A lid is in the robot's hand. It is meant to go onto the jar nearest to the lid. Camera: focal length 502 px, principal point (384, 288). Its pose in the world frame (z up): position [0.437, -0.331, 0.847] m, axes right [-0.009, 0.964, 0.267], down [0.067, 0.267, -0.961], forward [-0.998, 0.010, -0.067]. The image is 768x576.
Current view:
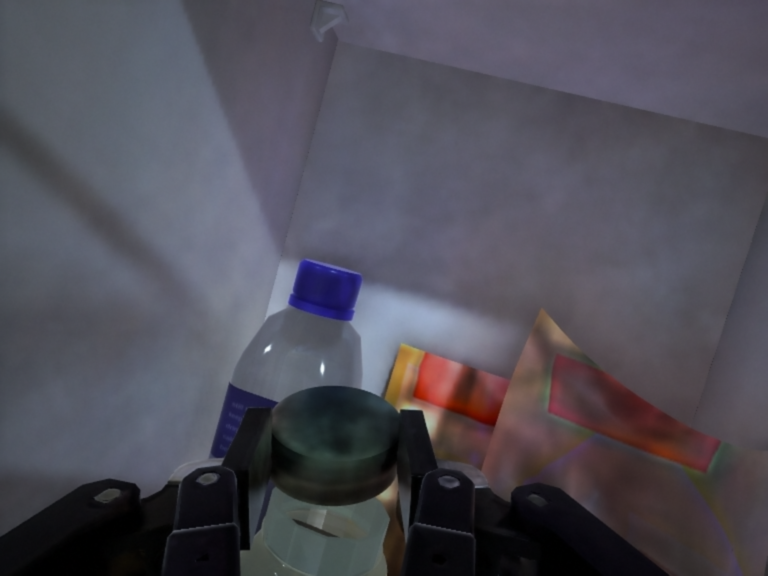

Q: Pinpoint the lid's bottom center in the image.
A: (332, 459)

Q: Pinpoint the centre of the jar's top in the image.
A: (331, 504)

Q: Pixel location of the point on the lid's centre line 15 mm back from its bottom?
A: (336, 419)

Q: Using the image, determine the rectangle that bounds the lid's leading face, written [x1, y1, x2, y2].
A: [264, 422, 398, 506]

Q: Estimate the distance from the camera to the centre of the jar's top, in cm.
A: 17.8 cm

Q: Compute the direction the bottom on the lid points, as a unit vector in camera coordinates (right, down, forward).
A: [-0.10, 0.95, 0.28]

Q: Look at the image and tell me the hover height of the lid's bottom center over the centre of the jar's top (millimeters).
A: 12.2 mm

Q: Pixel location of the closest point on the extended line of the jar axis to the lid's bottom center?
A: (341, 468)

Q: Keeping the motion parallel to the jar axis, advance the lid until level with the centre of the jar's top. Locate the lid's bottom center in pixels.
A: (323, 493)

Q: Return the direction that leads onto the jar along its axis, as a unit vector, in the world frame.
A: [0.00, 0.00, -1.00]

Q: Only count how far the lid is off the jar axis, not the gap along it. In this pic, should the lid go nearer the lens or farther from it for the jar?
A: Nearer

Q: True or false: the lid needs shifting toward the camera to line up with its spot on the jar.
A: True

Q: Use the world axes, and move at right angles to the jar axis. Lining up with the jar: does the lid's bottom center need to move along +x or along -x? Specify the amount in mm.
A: +x, 5.5 mm

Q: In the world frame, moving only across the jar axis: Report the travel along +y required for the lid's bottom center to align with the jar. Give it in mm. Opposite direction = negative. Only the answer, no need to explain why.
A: 3.4

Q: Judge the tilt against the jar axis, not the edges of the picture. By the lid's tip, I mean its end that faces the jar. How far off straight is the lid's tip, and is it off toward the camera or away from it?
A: 13°, away from the camera

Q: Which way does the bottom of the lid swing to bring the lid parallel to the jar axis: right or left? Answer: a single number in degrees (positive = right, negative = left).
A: -9

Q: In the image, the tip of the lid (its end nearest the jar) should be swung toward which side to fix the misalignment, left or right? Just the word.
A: left

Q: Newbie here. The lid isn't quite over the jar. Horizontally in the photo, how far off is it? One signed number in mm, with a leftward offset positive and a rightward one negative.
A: +3.5 mm

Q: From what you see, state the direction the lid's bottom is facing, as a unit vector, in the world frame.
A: [-0.22, 0.16, -0.96]

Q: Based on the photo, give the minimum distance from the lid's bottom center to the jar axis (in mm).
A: 6.5 mm
